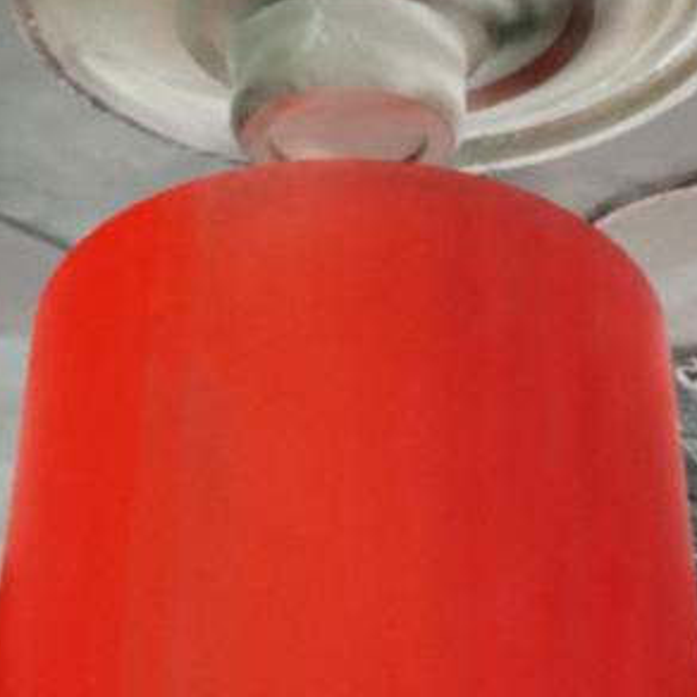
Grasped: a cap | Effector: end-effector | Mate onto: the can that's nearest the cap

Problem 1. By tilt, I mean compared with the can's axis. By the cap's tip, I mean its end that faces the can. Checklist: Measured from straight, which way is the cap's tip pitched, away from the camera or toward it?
The tip is pitched 13.3° away from the camera.
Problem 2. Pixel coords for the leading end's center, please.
(347, 365)
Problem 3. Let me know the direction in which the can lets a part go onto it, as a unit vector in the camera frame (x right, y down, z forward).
[0.03, -0.90, 0.44]
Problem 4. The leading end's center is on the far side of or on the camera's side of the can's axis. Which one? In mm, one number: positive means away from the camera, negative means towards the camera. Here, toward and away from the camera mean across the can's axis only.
3.9
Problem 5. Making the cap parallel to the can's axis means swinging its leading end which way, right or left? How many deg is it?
0.2° left
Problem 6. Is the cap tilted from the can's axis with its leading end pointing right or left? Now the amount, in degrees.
0.2° right
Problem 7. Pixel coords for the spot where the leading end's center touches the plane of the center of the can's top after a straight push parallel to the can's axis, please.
(348, 162)
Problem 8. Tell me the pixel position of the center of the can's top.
(347, 143)
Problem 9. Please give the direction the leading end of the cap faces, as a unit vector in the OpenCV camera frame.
[0.04, -0.78, 0.63]
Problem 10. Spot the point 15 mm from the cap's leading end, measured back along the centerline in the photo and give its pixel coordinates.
(346, 513)
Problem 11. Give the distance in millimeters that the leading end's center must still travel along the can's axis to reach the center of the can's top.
20.4 mm
